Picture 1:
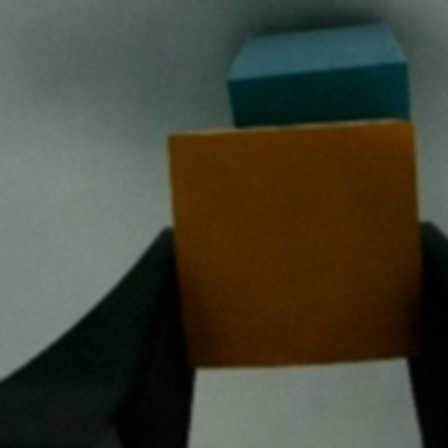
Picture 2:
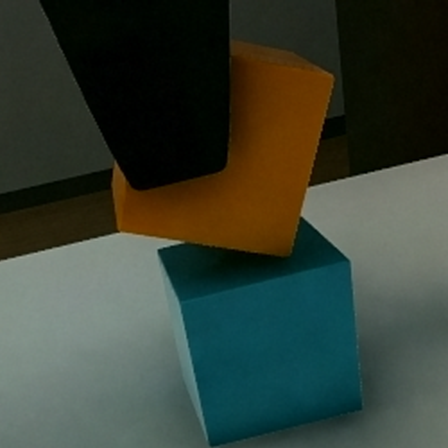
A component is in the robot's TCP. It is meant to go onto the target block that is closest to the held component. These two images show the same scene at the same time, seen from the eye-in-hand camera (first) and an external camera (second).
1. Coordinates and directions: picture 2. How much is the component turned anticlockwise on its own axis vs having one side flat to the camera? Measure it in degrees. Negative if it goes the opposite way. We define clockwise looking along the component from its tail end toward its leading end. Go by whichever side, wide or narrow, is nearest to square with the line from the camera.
10
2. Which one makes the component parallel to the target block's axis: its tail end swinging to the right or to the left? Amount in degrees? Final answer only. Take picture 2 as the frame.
21° left
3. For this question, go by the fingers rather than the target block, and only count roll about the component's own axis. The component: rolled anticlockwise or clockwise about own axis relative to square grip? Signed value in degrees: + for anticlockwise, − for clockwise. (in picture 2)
3
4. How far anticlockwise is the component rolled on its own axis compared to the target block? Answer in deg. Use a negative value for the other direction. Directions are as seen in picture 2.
-3
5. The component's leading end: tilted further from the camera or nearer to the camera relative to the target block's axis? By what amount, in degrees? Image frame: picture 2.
1° nearer
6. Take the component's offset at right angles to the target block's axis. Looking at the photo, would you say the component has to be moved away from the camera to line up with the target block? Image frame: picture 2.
No
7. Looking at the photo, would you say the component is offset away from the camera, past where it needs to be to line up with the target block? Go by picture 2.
Yes
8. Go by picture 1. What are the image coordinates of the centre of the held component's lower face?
(301, 214)
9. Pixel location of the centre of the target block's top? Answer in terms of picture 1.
(326, 154)
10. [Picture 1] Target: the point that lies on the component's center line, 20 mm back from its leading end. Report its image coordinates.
(299, 230)
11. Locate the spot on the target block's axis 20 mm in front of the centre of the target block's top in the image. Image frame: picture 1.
(328, 196)
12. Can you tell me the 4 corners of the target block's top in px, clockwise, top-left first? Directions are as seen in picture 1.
(224, 80), (409, 60), (417, 220), (252, 237)
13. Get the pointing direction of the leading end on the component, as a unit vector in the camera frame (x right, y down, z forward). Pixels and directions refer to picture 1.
[-0.03, 0.01, 1.00]
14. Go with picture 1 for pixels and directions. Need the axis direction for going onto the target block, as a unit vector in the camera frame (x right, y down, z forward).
[-0.03, -0.35, 0.93]
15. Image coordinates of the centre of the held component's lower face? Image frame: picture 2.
(195, 219)
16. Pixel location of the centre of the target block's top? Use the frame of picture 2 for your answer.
(245, 253)
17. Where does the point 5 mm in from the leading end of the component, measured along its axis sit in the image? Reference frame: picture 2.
(198, 199)
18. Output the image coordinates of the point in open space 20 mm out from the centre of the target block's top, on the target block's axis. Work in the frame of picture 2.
(232, 171)
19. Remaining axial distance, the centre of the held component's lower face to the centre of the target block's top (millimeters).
8.8 mm
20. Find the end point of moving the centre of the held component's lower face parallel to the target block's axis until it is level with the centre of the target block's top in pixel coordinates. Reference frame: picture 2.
(201, 254)
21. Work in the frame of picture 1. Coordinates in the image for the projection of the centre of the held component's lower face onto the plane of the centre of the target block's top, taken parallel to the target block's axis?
(301, 195)
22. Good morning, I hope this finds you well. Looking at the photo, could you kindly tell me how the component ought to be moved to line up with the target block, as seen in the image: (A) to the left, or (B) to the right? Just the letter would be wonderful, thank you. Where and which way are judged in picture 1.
B
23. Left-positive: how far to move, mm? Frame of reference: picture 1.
-5.8 mm
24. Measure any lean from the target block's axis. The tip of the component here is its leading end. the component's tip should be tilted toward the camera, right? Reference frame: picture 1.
yes
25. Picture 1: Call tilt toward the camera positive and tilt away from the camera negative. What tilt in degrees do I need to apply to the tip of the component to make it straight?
+21°
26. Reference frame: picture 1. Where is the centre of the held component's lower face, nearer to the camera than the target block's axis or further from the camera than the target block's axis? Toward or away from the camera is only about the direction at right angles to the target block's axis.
further
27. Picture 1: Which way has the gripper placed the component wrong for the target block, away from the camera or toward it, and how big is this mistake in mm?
Away from the camera, 10.6 mm.
